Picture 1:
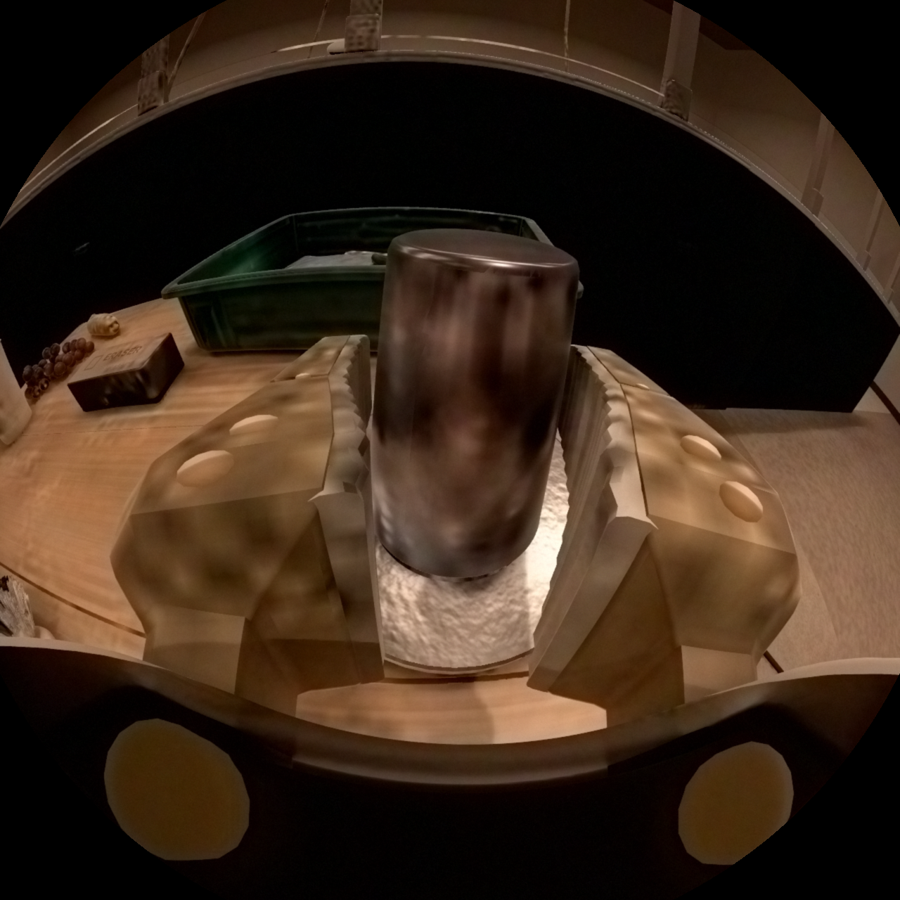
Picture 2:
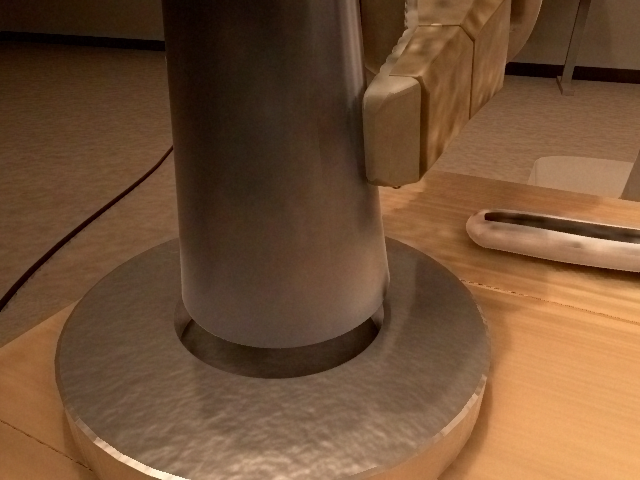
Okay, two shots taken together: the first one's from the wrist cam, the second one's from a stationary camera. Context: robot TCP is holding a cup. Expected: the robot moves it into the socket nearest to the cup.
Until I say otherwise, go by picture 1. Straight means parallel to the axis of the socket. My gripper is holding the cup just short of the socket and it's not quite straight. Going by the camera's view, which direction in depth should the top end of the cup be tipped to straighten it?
Toward the camera
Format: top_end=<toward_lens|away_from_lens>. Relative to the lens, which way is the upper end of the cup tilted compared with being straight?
top_end=away_from_lens
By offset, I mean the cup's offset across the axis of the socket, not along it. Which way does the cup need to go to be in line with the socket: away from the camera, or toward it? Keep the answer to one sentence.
It needs to go away from the camera.
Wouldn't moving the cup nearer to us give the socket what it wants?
No
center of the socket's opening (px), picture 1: [453, 503]
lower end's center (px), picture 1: [454, 499]
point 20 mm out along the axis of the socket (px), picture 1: [456, 478]
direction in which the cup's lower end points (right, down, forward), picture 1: [-0.07, 0.72, 0.69]
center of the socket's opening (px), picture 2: [280, 304]
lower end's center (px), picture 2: [286, 275]
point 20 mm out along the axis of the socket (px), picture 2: [279, 257]
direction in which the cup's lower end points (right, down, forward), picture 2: [0.03, 0.85, 0.53]
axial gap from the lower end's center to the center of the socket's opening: 10.3 mm
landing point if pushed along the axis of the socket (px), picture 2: [286, 299]
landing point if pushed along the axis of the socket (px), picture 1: [453, 511]
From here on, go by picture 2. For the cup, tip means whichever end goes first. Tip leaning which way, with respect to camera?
Away from the camera.
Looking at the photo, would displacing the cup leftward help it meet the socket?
Yes
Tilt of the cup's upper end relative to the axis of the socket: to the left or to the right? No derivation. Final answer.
left
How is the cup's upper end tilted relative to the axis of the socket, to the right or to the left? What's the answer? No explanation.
left
